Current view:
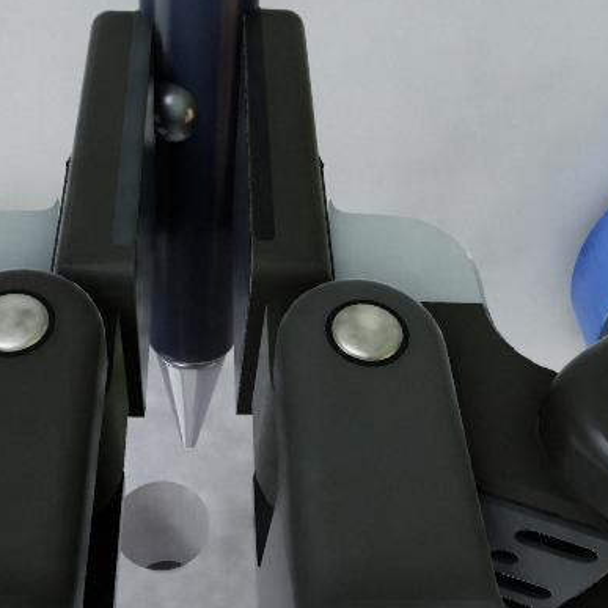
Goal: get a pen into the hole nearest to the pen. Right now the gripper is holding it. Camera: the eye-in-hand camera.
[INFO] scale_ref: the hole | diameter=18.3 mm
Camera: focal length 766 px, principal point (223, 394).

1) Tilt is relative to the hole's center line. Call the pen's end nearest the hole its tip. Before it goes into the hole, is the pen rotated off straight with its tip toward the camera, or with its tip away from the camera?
It's rotated with its tip toward the camera.
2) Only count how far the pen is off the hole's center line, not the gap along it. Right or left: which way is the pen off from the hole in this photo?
It's off to the right.
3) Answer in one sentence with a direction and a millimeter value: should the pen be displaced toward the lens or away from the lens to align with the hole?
It should be displaced 1.0 mm away from the lens.
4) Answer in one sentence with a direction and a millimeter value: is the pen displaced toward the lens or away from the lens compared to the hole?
It is displaced 1.0 mm toward the lens.
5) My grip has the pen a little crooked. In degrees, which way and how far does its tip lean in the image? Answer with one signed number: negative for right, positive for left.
2°
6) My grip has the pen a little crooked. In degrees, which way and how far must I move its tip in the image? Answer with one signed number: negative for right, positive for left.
-2°
